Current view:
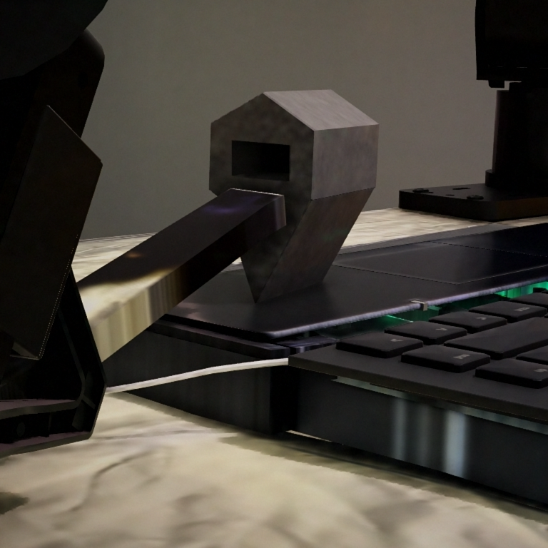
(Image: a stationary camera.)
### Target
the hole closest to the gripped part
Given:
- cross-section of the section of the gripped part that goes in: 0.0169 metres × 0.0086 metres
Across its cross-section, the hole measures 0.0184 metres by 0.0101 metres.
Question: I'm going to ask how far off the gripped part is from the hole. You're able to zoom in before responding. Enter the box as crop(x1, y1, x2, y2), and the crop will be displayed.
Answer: crop(90, 70, 320, 300)
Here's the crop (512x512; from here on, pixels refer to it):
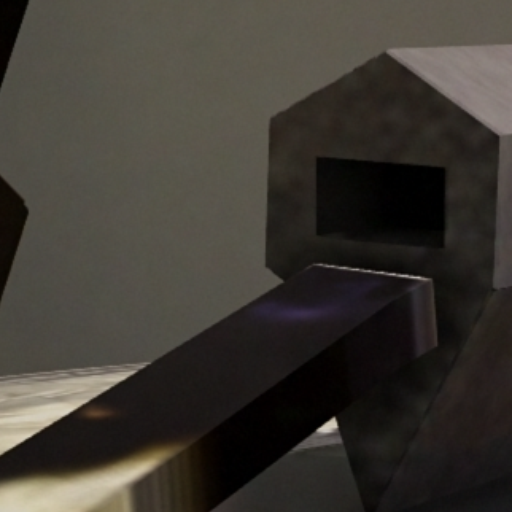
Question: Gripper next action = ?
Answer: Tilt the gripped part's tail end 11° up in the image, pivoting on its leading end. Move the gripped part 12 mm up in the image and 1 mm farther from the camera. Then guide it straight in.
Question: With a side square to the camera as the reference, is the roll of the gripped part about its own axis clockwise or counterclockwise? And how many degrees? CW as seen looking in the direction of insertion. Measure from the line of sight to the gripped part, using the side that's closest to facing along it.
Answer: Clockwise, 35°
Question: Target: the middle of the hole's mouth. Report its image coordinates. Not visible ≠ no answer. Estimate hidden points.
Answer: (379, 202)
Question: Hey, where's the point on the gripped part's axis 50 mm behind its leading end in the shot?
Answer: (176, 435)
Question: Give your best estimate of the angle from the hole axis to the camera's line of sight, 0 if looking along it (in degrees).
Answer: 28°
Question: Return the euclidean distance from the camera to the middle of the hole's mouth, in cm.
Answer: 37.2 cm
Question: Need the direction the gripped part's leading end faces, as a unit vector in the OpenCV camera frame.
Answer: [0.42, -0.33, 0.85]
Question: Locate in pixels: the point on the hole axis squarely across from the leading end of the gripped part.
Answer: (351, 206)
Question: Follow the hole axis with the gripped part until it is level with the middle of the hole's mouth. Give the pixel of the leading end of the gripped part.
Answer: (404, 297)
